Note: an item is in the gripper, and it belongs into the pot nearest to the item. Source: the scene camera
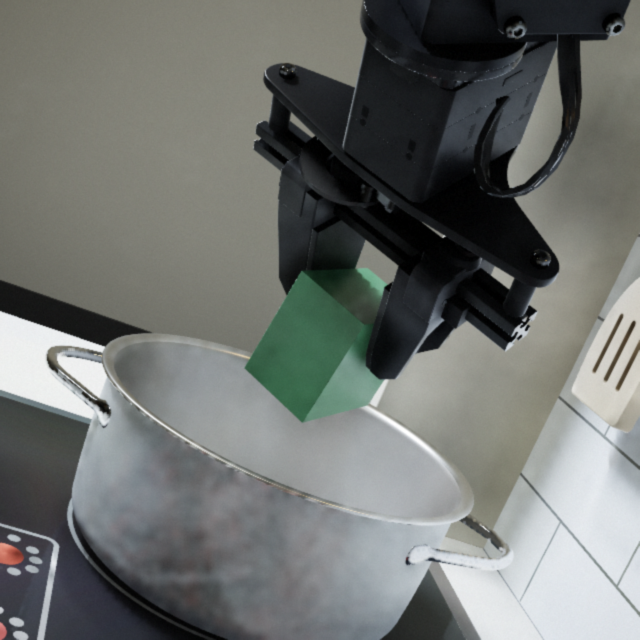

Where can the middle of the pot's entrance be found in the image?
(292, 417)
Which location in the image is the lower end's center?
(307, 387)
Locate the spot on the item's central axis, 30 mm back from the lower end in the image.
(355, 311)
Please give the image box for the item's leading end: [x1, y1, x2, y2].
[243, 356, 367, 423]
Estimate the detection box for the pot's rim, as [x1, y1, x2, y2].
[113, 337, 463, 516]
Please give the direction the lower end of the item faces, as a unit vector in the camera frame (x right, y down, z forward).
[-0.49, 0.79, 0.37]
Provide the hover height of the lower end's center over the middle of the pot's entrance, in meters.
0.0085 m
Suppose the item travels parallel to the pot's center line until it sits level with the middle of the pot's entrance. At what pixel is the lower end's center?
(297, 411)
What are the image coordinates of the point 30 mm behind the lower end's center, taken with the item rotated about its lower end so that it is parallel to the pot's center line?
(344, 300)
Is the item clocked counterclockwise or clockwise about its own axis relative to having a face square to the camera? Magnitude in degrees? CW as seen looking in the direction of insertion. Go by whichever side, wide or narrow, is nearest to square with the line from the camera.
Clockwise, 24°
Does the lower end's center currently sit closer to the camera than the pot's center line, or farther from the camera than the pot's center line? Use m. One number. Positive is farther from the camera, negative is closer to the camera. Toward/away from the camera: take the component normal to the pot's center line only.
0.0085
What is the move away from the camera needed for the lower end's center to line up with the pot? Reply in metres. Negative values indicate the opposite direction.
-0.0085
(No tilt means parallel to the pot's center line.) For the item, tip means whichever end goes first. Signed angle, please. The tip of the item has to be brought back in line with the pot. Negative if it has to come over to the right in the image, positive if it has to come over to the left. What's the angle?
-8°
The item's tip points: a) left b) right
a
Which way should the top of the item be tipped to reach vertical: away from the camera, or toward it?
away
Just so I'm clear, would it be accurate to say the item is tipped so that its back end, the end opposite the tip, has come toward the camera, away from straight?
Yes
